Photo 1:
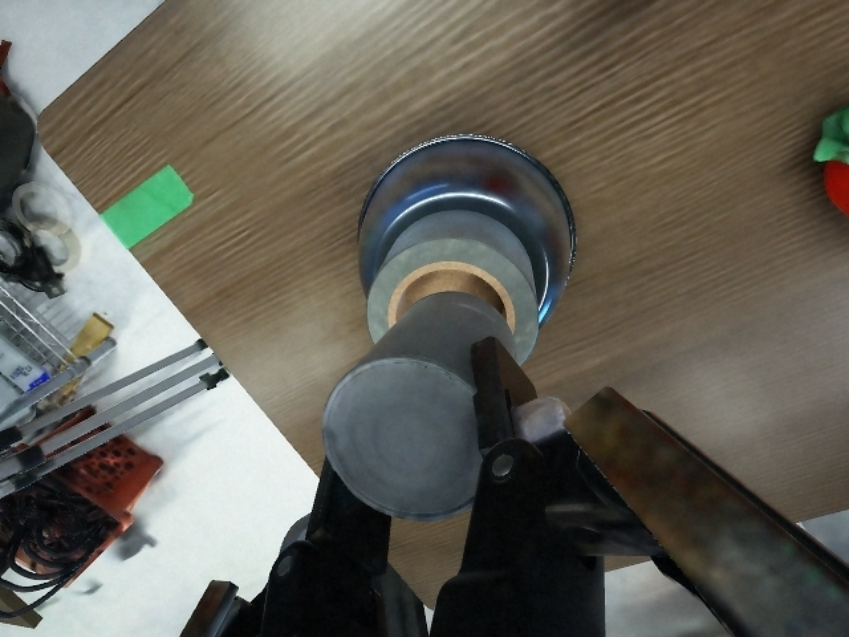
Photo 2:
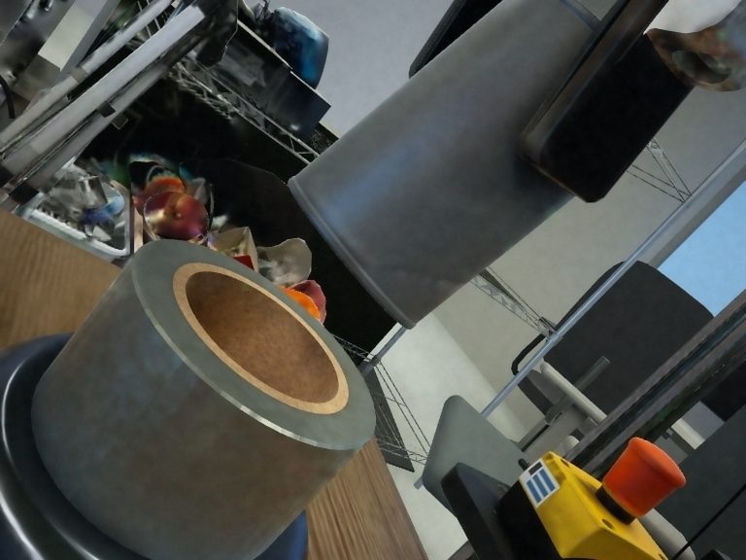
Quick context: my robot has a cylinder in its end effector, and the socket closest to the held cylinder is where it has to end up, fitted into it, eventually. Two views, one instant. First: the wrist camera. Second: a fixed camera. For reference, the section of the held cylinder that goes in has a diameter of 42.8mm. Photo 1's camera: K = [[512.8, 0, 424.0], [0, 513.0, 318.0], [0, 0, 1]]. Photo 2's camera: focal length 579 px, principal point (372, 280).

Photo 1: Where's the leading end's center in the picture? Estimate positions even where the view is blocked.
(453, 350)

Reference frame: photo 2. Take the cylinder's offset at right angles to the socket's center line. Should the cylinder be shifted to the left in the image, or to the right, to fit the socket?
It should be shifted to the left.

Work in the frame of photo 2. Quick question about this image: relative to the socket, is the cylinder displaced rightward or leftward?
It's displaced rightward.

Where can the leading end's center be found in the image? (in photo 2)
(349, 256)

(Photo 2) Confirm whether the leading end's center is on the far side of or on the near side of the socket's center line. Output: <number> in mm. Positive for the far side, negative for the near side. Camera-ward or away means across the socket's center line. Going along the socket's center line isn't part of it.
-3.2

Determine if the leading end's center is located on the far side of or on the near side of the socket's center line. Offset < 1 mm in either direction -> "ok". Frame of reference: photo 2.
near side

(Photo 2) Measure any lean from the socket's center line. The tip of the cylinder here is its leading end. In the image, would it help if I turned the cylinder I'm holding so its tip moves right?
Yes

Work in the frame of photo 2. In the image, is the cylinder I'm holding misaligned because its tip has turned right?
No

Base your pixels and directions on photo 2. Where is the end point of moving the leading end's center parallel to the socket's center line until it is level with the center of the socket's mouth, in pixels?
(273, 345)

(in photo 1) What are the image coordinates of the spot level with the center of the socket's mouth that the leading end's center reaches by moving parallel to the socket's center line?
(458, 314)

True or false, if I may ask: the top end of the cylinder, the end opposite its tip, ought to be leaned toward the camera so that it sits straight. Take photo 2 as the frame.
True

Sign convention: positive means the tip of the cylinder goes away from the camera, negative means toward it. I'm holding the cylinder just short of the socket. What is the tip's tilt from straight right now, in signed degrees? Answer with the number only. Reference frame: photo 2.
-6

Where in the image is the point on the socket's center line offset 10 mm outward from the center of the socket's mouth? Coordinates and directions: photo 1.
(448, 333)

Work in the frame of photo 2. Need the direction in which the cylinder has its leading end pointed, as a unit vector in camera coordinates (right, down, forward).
[-0.77, 0.63, 0.09]

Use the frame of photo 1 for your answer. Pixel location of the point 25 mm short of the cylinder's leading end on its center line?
(439, 378)

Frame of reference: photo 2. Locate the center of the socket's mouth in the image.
(266, 333)

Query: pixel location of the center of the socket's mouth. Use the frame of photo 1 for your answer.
(450, 321)

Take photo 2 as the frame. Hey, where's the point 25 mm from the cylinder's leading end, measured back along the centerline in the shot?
(436, 184)

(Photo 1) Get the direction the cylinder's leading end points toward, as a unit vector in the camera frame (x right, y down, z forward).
[0.22, -0.28, 0.93]

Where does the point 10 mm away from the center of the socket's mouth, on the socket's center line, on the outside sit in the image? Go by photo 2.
(292, 303)
